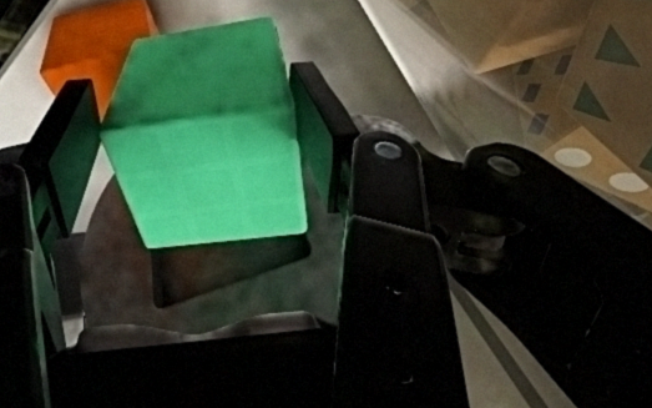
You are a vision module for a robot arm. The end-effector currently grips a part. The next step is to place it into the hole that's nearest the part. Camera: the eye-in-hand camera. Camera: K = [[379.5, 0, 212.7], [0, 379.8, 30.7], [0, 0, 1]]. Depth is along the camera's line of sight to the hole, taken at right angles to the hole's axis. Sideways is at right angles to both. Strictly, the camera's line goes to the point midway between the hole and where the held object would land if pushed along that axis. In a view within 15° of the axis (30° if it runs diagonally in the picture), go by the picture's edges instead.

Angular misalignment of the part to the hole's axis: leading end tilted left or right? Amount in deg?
5° left
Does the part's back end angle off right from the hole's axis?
Yes
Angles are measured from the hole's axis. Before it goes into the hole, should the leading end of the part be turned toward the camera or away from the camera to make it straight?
away
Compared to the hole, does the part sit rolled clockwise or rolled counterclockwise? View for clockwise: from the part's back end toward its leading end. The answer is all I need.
Clockwise
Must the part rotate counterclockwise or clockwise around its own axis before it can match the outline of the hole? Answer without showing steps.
Counterclockwise
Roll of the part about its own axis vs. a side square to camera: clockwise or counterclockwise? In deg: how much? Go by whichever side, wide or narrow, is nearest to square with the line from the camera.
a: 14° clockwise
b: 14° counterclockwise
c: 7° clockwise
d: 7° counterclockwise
a
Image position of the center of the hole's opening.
(218, 211)
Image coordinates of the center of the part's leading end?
(224, 180)
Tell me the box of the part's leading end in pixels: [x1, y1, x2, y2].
[145, 124, 307, 251]
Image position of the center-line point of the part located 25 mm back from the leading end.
(212, 137)
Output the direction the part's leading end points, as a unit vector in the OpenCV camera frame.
[0.21, 0.85, 0.48]
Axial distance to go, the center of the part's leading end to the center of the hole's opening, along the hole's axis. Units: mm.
17.7 mm
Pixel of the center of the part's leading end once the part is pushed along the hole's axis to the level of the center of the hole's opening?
(234, 203)
